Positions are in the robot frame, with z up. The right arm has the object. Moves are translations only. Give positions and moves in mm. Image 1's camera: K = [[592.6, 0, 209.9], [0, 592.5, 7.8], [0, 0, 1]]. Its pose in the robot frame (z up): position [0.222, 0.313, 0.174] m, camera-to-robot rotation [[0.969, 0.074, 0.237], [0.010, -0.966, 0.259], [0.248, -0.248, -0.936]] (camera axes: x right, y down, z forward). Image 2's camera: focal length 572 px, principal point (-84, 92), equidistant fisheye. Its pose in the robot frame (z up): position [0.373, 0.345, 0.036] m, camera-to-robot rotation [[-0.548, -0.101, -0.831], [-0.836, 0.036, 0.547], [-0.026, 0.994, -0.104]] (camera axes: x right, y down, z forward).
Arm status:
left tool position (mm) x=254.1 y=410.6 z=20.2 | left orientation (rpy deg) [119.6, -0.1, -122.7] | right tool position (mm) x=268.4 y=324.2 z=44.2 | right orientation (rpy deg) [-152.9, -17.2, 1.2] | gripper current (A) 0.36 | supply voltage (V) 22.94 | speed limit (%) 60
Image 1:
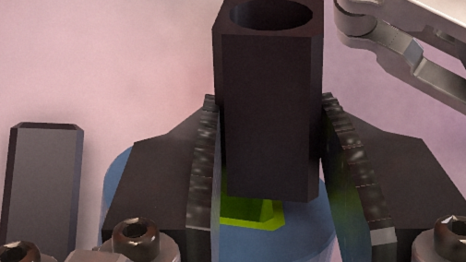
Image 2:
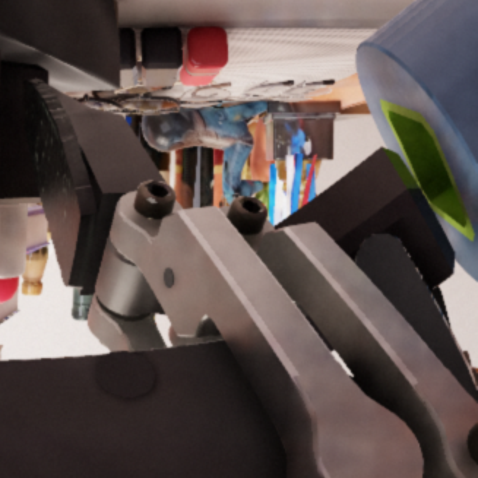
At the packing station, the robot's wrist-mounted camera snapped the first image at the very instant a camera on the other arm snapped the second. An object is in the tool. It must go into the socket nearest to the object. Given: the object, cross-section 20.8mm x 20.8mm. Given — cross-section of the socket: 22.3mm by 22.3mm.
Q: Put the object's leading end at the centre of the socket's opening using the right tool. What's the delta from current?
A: x=-9.7 y=-2.8 z=-5.7
